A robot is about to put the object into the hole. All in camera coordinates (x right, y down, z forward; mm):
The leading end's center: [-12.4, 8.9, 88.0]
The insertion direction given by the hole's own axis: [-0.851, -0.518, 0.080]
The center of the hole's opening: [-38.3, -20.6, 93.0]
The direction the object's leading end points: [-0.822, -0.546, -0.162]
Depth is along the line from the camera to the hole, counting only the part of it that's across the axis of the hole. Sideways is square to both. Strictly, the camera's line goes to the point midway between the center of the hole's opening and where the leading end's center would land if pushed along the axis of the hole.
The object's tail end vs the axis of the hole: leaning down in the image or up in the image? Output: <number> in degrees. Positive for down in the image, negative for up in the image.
1
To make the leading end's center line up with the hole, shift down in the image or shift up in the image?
Up
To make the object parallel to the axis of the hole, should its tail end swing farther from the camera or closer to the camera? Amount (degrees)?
14° closer
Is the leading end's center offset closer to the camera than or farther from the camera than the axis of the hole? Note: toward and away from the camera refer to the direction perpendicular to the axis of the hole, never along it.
Closer
